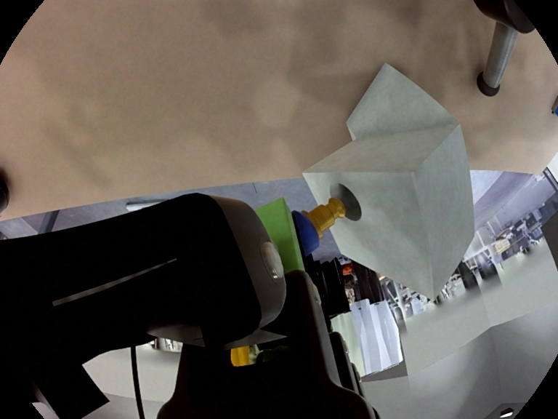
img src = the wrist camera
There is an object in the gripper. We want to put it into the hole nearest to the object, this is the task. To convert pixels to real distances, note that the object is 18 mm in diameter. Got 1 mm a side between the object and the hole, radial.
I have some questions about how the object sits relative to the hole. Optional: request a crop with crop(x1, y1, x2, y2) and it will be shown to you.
crop(300, 150, 400, 250)
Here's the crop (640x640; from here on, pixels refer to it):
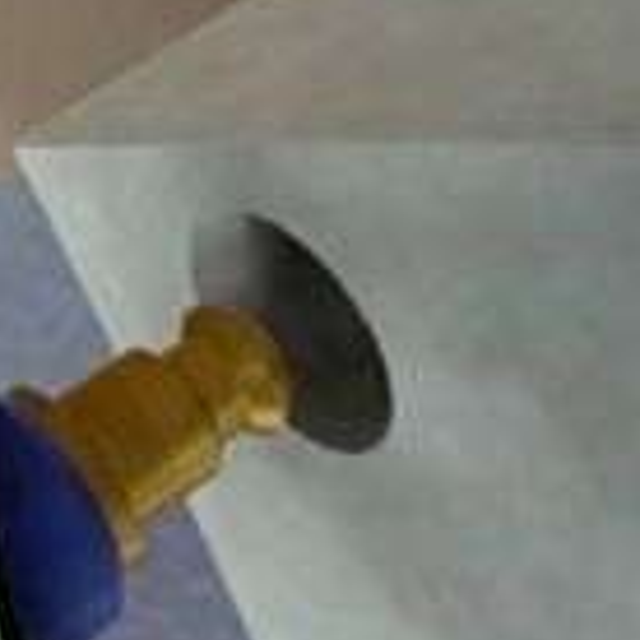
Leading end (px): (254, 355)
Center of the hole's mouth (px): (286, 334)
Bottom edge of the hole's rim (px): (372, 450)
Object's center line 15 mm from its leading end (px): (77, 478)
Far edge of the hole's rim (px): (237, 372)
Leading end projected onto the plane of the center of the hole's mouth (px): (296, 323)
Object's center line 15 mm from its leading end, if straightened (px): (83, 484)
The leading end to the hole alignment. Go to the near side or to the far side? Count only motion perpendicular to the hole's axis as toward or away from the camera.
Far side
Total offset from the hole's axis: 2.1 mm
